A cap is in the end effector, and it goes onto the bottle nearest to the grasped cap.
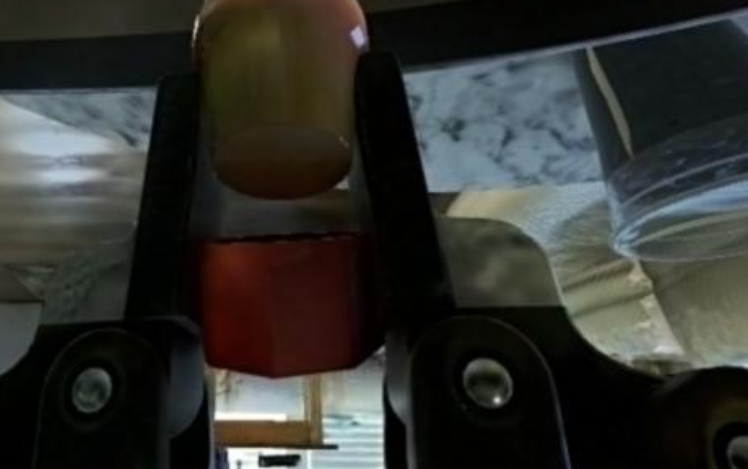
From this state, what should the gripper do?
Swing the cap's rear end 3° left and 27° towards the camera, pivoting on its leading end. Shift the cap 6.7 mm towards the camera. Then guide it straight on.
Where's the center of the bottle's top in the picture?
(281, 167)
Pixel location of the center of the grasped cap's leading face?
(283, 236)
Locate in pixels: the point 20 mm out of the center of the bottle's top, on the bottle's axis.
(283, 326)
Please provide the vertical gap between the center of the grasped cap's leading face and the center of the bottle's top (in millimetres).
6.6 mm
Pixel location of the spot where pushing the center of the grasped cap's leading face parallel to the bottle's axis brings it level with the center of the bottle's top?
(282, 193)
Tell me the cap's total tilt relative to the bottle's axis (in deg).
27°
